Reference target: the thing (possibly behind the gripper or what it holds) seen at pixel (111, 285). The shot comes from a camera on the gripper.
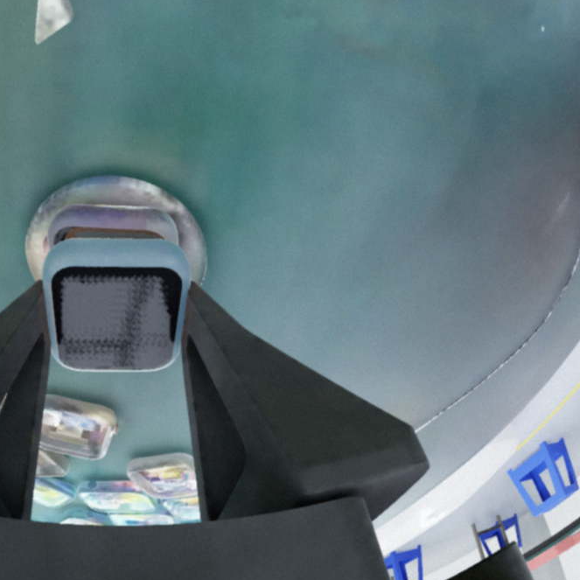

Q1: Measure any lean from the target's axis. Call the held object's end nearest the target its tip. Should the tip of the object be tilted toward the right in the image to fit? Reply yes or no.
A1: yes

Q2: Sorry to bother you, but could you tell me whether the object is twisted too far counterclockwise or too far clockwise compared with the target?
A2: Clockwise

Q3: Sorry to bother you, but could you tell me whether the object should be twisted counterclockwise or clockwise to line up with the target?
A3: Counterclockwise

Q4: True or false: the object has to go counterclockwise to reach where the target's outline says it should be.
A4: True.

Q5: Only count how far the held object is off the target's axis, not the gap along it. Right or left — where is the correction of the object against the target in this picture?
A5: Left

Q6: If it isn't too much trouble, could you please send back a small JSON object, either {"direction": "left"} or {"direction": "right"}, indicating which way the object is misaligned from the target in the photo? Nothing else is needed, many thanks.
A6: {"direction": "right"}

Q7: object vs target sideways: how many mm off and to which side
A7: 2.2 mm, right
